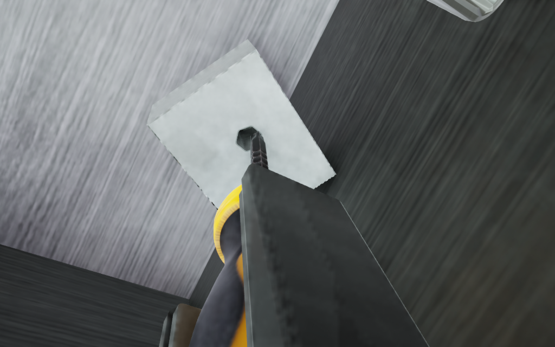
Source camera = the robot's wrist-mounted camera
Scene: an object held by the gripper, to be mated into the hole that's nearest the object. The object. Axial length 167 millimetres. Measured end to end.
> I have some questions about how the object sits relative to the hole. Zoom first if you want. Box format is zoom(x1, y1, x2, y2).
zoom(200, 70, 300, 170)
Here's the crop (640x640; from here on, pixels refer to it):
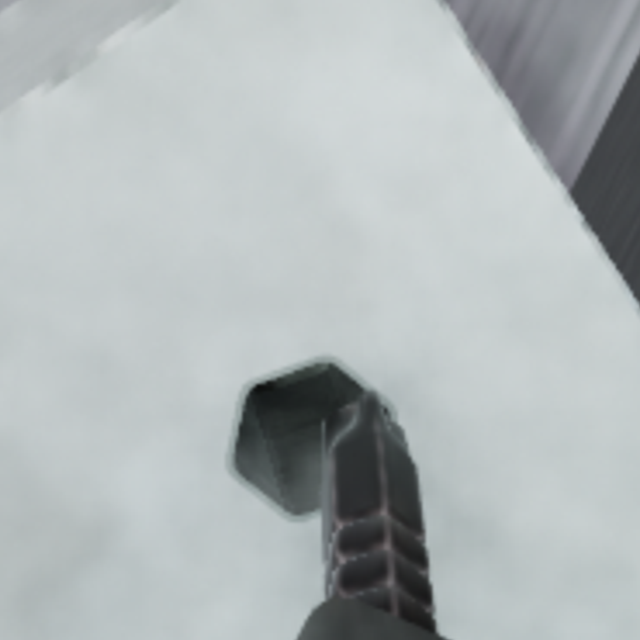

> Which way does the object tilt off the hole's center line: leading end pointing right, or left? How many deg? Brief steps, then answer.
Leading end at (362, 405)
20 mm back along its center line: (372, 519)
If it were straight, that would be at (406, 514)
The difference has a component of 33.8 px left
At about 17.1 px/mm, that's 33.8 / 17.1 = 2.0 mm
Its tail end leans asin(2.0 / 20) = 6° that way, so its leading end points right
Final answer: right, 6°

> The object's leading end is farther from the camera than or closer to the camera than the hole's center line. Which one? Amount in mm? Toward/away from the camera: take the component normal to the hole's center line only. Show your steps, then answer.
Leading end at (362, 405), hole at (311, 439)
Gap along the axis ≈ 13.9 mm
Pushed straight in, it lands at (336, 341)
Its miss has a component of 83.1 px closer to the camera
Scale that way ≈ 13.6 px/mm
Offset = 83.1 / 13.6 = 6.1 mm
Final answer: closer, 6.1 mm

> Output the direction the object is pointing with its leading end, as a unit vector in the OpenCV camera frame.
[-0.07, -0.41, 0.91]

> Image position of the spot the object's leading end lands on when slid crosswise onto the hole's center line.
(335, 509)
